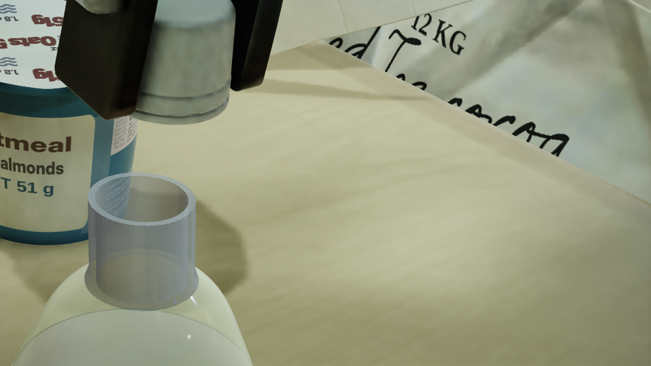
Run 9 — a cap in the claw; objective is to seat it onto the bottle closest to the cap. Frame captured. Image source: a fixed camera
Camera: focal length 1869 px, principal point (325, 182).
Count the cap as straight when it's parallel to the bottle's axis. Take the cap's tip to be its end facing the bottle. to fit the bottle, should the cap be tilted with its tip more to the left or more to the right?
right

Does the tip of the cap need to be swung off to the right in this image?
Yes.

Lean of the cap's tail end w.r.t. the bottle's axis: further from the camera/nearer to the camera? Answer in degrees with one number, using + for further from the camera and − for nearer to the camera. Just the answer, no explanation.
1

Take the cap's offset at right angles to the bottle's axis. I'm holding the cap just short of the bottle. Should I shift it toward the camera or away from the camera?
I should shift it toward the camera.

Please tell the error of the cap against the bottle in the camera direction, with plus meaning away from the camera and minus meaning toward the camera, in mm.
+4 mm

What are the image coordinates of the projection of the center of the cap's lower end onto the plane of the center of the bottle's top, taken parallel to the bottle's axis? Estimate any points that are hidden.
(156, 189)

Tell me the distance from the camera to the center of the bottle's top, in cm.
43.3 cm

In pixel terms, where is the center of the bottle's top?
(141, 198)

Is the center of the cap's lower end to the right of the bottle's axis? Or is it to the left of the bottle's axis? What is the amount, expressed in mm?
3 mm right

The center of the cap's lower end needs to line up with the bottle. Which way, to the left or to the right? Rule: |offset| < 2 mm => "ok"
left

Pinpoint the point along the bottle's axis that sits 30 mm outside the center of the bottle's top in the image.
(146, 81)

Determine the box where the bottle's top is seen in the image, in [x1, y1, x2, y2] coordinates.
[88, 171, 195, 225]

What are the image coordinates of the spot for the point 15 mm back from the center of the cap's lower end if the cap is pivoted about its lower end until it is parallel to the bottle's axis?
(163, 33)

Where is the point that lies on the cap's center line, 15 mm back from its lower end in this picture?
(169, 33)

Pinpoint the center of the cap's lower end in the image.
(160, 93)
